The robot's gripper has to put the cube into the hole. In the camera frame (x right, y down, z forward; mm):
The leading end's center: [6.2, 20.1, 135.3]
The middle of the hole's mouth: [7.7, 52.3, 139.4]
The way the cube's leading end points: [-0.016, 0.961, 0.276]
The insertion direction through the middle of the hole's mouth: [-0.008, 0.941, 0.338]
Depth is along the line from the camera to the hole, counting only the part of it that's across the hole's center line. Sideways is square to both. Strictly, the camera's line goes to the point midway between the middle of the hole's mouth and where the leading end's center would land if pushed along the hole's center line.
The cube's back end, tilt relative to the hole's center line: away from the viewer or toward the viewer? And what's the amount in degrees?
away, 3.8°

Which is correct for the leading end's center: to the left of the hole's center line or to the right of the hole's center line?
left

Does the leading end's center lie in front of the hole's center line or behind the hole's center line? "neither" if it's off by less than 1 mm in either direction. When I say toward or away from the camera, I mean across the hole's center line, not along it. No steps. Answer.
behind
